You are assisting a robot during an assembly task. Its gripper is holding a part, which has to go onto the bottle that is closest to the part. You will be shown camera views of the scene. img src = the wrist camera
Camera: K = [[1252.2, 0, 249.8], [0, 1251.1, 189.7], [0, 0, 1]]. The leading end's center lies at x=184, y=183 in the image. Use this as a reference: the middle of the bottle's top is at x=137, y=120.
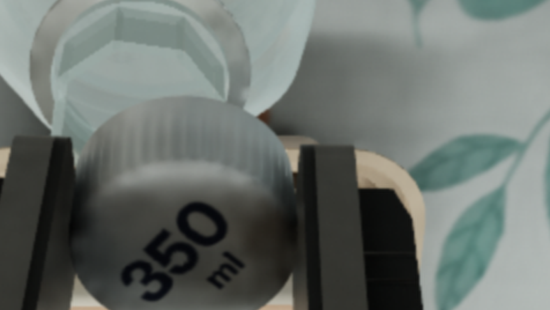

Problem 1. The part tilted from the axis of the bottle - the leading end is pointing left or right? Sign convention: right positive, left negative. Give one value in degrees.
-1
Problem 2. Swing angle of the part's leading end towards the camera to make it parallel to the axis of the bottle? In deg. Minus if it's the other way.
-8
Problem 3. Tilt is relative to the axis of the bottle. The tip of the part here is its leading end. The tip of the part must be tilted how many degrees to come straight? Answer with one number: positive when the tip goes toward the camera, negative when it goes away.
-8°
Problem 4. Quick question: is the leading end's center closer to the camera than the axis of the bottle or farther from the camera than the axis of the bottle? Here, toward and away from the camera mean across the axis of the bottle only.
Farther
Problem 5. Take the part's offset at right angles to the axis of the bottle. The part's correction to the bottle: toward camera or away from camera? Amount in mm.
Toward camera, 6.6 mm.
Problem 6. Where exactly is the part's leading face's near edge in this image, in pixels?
x=189, y=94
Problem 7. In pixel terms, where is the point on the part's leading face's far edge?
x=179, y=263
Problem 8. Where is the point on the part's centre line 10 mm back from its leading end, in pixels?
x=184, y=232
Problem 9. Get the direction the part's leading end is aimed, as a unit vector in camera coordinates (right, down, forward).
[-0.04, -0.63, 0.77]
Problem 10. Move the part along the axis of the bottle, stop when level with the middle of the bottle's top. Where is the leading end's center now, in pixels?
x=184, y=163
